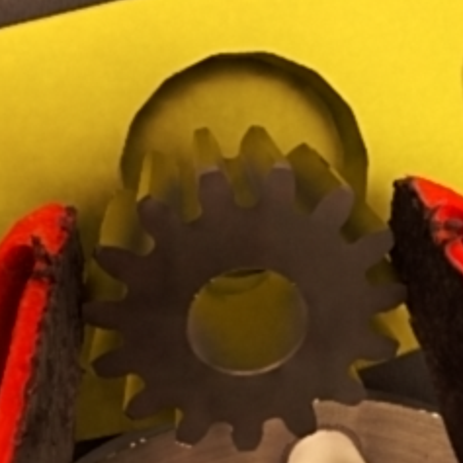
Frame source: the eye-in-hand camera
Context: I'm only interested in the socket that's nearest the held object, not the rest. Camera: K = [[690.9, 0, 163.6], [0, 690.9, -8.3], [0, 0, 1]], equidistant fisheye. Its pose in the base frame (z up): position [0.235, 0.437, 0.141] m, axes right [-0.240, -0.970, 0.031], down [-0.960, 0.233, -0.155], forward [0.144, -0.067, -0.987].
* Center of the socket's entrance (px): x=246, y=177
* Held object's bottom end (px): x=231, y=252
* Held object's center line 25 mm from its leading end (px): x=247, y=321
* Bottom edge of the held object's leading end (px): x=228, y=365
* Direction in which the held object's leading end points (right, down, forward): [0.01, 0.01, 1.00]

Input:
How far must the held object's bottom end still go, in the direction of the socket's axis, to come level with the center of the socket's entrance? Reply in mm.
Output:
Hard to tell from nearly end-on: roughly 0 to 12 mm. A look from the side would help.
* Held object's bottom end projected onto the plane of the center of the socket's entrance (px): x=226, y=244
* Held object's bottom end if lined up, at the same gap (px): x=252, y=181
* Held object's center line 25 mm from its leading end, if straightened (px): x=256, y=294

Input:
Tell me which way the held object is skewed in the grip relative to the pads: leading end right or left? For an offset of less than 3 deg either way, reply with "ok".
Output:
ok

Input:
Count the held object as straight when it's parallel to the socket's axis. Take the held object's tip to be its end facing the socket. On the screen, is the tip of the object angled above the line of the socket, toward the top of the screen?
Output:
Yes

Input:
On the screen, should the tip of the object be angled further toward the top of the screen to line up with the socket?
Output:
No

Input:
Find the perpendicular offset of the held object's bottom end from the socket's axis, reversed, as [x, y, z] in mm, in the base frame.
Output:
[10.3, -6.0, 0.0]

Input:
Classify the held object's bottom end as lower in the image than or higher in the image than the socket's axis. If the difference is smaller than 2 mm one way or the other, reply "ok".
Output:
Lower

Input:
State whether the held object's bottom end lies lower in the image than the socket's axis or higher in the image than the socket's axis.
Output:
Lower

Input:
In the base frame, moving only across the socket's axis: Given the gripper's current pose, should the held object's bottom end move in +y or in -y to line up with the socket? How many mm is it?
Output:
-y, 6 mm

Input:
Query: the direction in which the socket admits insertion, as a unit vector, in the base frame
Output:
[0.00, 0.00, -1.00]

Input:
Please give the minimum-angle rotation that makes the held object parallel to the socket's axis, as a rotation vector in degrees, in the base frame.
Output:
[4, 8, 0]

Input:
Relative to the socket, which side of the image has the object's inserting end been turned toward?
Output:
Right

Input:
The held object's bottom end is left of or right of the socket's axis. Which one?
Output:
Left

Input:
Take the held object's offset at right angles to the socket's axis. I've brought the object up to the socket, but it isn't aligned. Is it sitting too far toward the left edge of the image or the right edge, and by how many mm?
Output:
The left edge, 3 mm
